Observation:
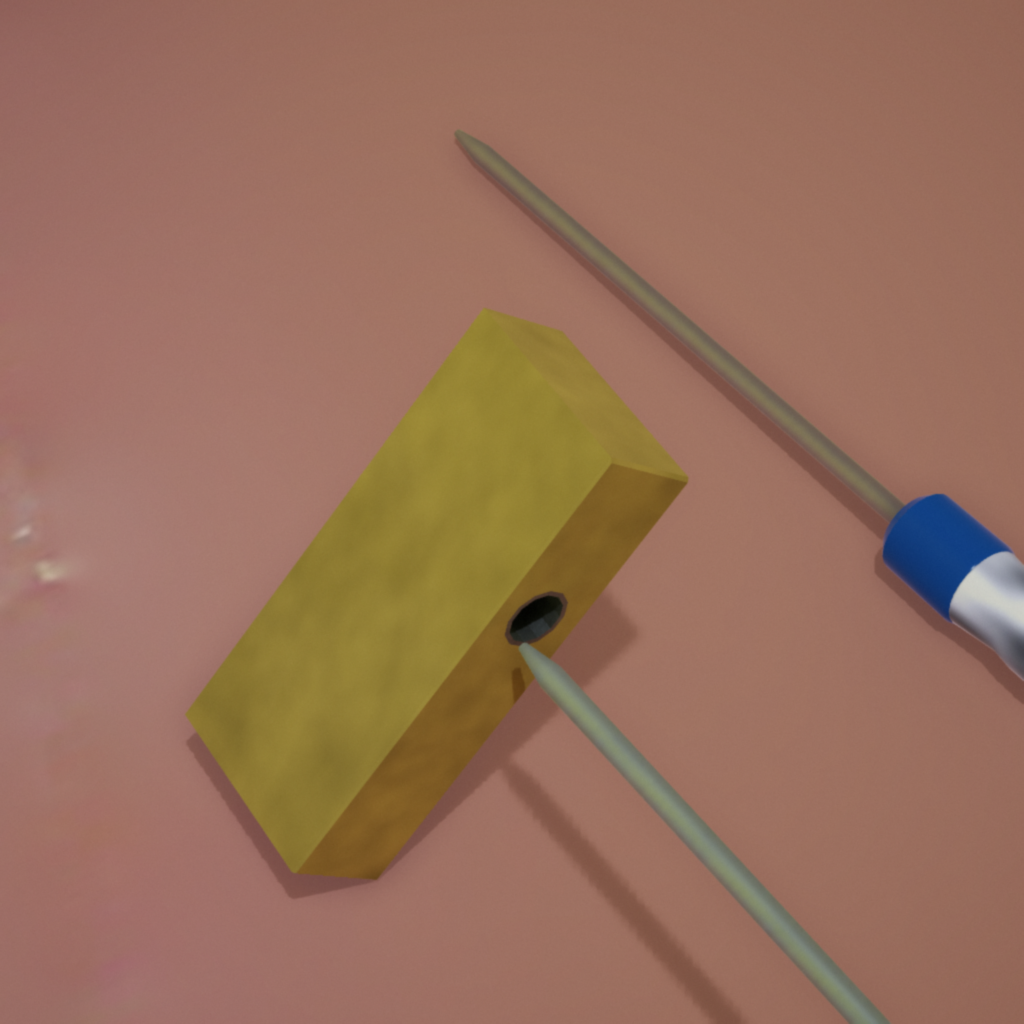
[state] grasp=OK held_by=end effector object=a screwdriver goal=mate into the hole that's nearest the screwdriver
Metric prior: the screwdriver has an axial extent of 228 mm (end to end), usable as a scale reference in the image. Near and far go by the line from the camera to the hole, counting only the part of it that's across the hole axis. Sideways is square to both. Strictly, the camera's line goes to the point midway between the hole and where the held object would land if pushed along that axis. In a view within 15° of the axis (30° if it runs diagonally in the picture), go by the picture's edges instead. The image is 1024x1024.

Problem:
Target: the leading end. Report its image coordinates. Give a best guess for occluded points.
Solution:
(522, 646)
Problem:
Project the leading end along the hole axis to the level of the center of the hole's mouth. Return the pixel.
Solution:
(510, 630)
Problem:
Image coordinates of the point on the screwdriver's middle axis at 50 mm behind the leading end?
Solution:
(732, 874)
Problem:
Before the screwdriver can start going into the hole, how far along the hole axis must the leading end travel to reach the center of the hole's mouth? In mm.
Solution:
3.6 mm
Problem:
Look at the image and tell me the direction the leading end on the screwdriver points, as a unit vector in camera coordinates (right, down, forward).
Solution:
[-0.57, -0.60, 0.56]
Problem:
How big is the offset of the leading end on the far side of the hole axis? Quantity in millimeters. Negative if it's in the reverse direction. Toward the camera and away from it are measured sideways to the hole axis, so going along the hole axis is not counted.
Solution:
-2.0
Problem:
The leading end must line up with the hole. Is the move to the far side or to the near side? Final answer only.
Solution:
Far side
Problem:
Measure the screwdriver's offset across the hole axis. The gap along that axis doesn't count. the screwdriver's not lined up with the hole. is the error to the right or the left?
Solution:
to the left
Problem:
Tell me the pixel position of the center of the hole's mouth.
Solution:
(536, 618)
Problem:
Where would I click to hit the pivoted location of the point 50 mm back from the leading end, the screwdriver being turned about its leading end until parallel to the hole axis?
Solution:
(713, 891)
